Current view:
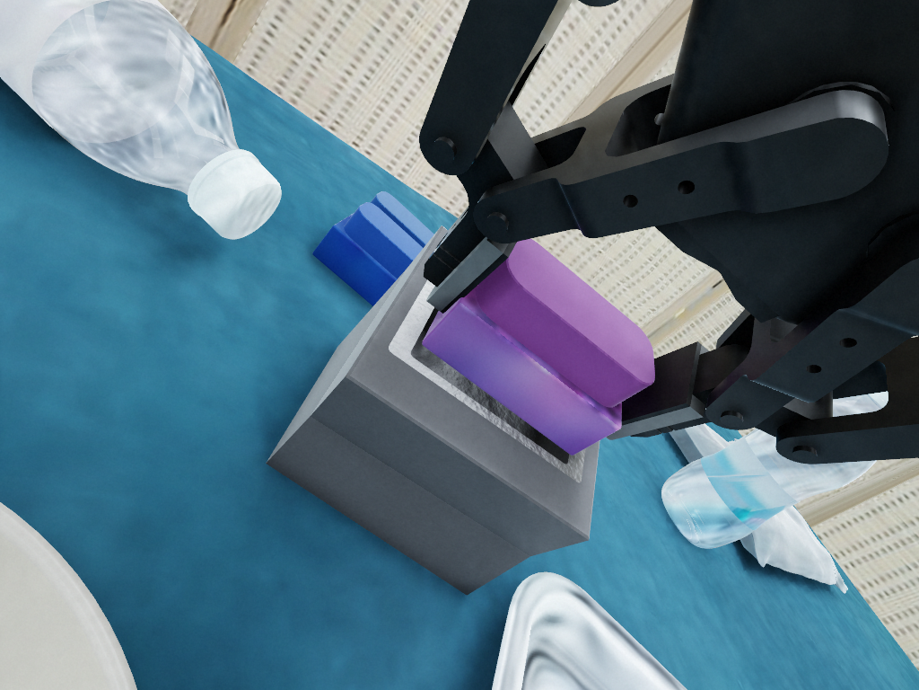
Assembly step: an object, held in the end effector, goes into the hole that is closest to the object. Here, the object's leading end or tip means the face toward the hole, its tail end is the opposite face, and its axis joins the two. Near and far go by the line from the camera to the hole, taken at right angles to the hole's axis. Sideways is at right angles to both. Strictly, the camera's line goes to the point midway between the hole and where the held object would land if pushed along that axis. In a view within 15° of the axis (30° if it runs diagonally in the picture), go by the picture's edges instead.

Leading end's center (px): x=508, y=372
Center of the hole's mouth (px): x=503, y=376
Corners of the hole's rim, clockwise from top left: x=443, y=290, x=579, y=393, x=567, y=466, x=409, y=354
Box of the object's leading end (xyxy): [419, 290, 578, 458]
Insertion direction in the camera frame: [-0.55, 0.48, 0.69]
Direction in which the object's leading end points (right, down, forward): [-0.57, 0.53, 0.63]
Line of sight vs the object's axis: 53°
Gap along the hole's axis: 2.4 mm
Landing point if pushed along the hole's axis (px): x=503, y=375

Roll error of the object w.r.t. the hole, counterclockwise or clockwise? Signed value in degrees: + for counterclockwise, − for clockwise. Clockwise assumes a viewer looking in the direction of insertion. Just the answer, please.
-1

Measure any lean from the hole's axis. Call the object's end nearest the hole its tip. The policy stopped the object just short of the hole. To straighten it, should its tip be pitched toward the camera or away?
Its tip should be pitched away from the camera.

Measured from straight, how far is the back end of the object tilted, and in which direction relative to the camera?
4°, away from the camera

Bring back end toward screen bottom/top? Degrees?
Toward screen bottom, 2°

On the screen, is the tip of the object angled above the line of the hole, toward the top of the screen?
No

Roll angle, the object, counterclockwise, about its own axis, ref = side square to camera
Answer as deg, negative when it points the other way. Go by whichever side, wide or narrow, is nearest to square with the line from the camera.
23
